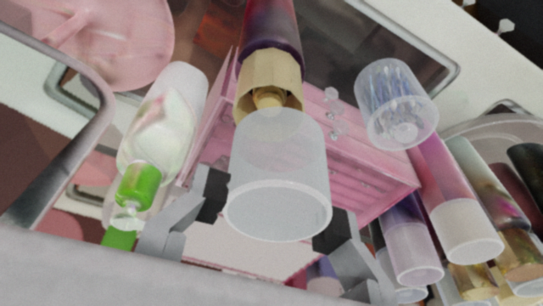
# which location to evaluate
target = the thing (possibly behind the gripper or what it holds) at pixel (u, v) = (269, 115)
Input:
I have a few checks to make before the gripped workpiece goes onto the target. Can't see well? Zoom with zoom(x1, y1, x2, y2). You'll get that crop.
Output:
zoom(120, 20, 370, 270)
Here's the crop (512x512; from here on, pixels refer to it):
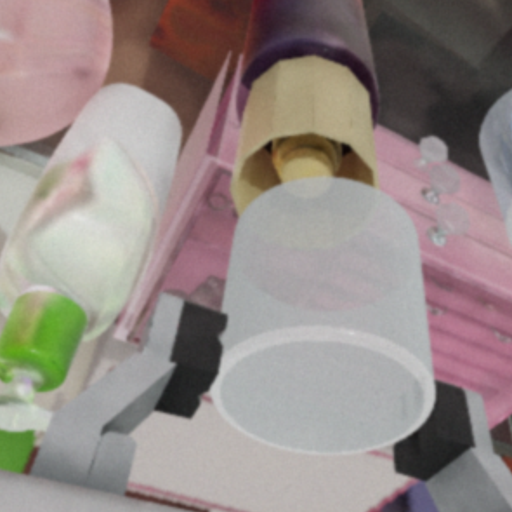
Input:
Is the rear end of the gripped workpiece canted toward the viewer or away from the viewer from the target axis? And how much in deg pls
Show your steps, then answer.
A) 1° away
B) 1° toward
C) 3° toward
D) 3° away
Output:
Leading end at (325, 250)
30 mm back along its center line: (321, 341)
If it were straight, that would be at (326, 338)
The difference has a component of 4.0 px away from the viewer
At about 2.82 px/mm, that's 4.0 / 2.82 = 1.4 mm
Its rear end leans asin(1.4 / 30) = 3° that way, so its leading end points toward the viewer
So: D
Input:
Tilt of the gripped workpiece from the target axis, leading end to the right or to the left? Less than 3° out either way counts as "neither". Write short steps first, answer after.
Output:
Leading end at (325, 250)
30 mm back along its center line: (321, 341)
If it were straight, that would be at (326, 338)
The difference has a component of 4.4 px to the left
At about 4.35 px/mm, that's 4.4 / 4.35 = 1.0 mm
Its rear end leans asin(1.0 / 30) = 2° that way, so its leading end points to the right
So: neither
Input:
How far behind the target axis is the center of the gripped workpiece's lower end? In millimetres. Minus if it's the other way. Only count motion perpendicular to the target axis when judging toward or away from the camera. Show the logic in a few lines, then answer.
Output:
Leading end at (325, 250), target at (306, 195)
Gap along the axis ≈ 20.3 mm
Pushed straight on, it lands at (325, 203)
Its miss has a component of 8.4 px away from the viewer
Scale that way ≈ 2.81 px/mm
Offset = 8.4 / 2.81 = 3.0 mm
So: 3.0
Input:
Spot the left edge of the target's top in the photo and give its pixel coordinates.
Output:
(230, 194)
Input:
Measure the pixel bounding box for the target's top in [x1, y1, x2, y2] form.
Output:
[230, 127, 380, 251]
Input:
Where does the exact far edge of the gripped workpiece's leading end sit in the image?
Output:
(324, 310)
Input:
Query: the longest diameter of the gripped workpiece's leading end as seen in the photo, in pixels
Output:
185
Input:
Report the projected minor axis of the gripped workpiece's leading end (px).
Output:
133
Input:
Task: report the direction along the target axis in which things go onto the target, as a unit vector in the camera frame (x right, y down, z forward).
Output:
[0.01, -0.69, 0.72]
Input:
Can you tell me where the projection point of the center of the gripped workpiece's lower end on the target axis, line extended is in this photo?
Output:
(304, 241)
